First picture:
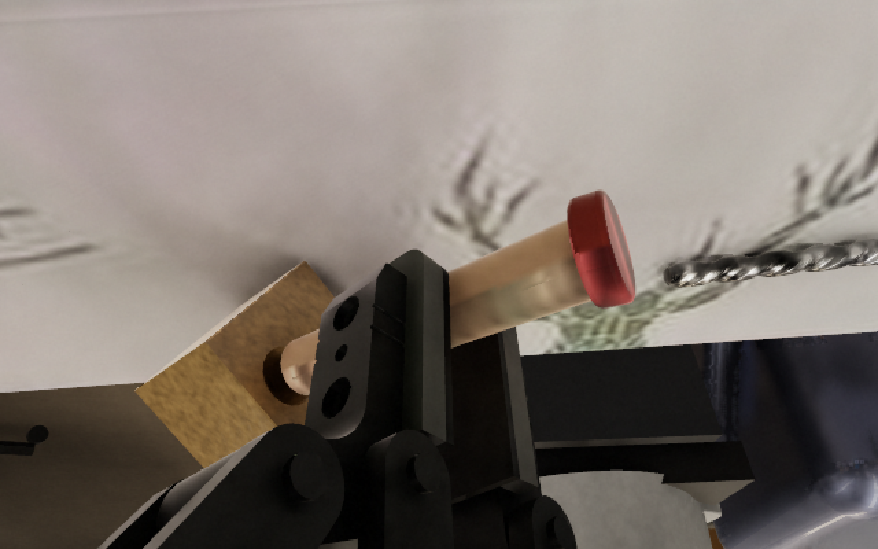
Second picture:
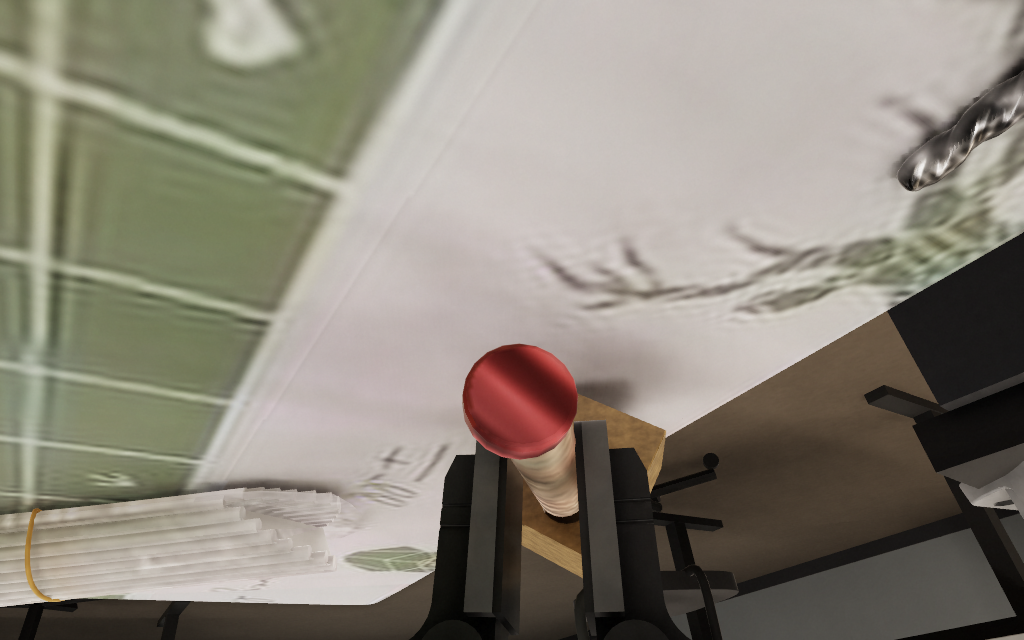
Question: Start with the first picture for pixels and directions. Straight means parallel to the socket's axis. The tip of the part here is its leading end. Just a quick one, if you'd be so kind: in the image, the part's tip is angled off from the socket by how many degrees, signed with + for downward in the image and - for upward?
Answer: -5°
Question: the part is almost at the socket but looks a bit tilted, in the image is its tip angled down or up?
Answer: its tip is angled up.
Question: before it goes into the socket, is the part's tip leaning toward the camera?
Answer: no
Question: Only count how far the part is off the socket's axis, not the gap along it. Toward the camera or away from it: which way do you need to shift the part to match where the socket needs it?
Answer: Away
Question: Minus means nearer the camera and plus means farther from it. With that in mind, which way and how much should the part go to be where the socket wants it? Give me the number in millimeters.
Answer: +1 mm
